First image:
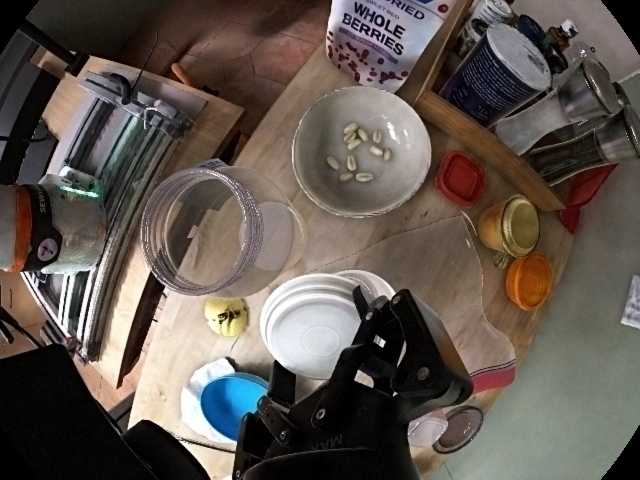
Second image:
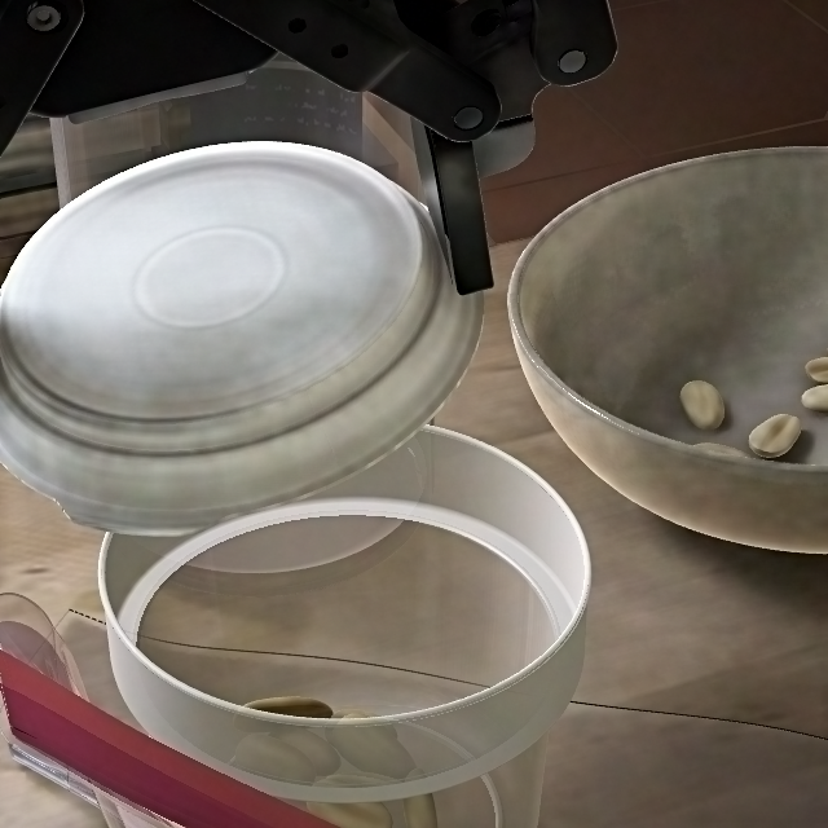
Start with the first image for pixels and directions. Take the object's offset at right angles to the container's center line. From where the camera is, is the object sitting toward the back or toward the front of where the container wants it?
front

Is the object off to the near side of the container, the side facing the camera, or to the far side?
near

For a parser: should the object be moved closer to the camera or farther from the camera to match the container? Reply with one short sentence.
It should be moved farther from the camera.

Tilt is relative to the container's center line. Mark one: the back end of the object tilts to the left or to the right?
left

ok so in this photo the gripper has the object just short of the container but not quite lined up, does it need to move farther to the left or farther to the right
farther to the right

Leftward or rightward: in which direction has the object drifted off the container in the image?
Leftward

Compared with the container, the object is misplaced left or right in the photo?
Left

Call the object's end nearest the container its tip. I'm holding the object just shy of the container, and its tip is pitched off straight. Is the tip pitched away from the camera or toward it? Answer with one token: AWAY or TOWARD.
TOWARD
